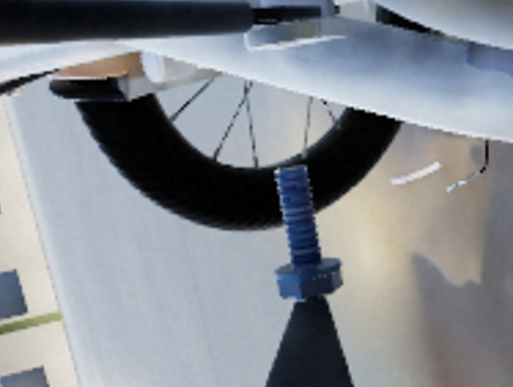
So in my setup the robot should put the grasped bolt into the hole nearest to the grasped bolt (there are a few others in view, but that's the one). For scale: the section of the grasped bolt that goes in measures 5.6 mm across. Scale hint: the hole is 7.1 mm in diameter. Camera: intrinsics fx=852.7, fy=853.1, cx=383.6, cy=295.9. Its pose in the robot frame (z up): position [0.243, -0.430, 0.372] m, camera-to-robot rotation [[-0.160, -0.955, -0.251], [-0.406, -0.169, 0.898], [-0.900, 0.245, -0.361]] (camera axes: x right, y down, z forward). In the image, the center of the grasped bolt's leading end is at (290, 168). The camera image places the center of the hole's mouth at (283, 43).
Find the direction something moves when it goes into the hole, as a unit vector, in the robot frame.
[1.00, 0.00, -0.02]
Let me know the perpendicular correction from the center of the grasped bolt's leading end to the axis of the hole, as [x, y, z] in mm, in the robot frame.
[0.0, 1.0, -2.7]
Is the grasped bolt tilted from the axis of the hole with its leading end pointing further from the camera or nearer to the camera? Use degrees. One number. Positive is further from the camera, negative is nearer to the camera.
0.3
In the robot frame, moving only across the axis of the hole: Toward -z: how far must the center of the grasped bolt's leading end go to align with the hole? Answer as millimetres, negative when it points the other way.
3
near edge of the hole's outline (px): (283, 42)
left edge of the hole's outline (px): (261, 46)
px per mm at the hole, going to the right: 6.0
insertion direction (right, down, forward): [-0.14, -0.96, -0.24]
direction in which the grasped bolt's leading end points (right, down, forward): [-0.15, -0.96, -0.24]
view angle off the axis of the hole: 86.9 degrees
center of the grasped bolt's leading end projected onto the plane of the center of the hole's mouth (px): (269, 45)
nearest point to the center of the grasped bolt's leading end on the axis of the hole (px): (303, 165)
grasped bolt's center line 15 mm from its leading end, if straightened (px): (305, 254)
